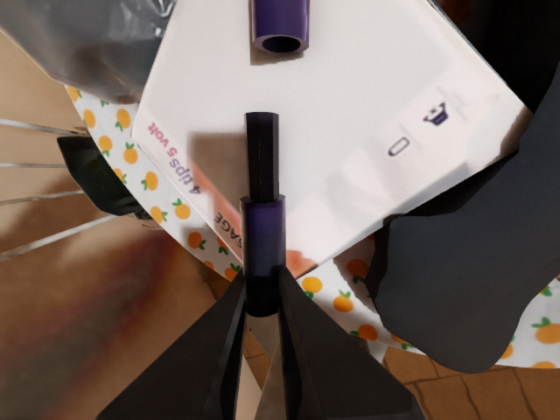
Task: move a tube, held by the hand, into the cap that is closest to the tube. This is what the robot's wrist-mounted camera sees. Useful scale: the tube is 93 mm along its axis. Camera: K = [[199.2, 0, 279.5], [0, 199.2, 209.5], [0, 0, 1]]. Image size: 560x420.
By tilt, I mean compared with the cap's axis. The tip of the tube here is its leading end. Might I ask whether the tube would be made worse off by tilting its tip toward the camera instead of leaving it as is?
No
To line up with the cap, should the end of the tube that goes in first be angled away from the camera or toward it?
toward
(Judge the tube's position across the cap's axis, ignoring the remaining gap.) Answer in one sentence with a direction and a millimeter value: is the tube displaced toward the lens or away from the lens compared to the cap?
It is displaced 4.6 mm toward the lens.
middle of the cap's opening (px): x=281, y=44
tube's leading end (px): x=261, y=114
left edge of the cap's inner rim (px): x=261, y=44
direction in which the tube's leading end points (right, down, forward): [0.00, -0.95, -0.31]
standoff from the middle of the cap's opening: 24.0 mm
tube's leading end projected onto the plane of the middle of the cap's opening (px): x=258, y=38
